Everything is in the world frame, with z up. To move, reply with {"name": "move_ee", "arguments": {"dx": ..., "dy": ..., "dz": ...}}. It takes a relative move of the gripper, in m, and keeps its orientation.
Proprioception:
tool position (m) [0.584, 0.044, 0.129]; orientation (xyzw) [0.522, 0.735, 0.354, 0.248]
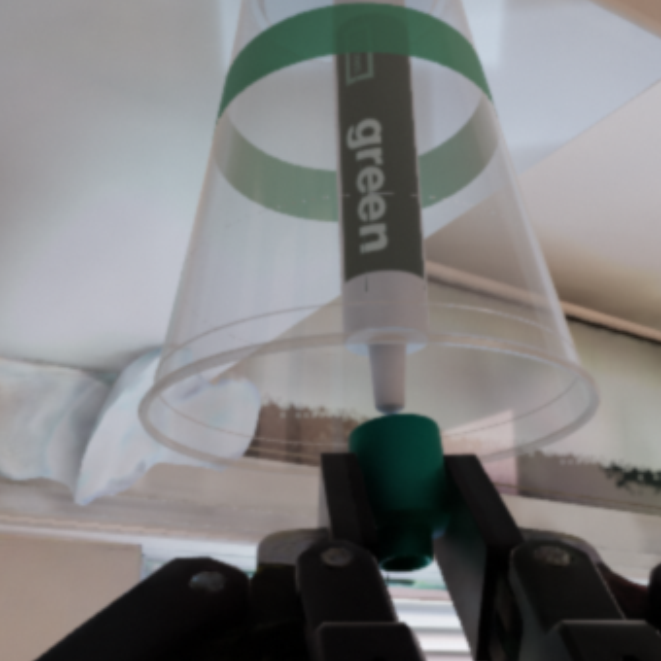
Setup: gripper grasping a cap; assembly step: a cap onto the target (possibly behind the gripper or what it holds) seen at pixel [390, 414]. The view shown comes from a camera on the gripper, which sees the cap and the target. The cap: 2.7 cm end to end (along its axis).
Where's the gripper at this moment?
[0.584, 0.044, 0.129]
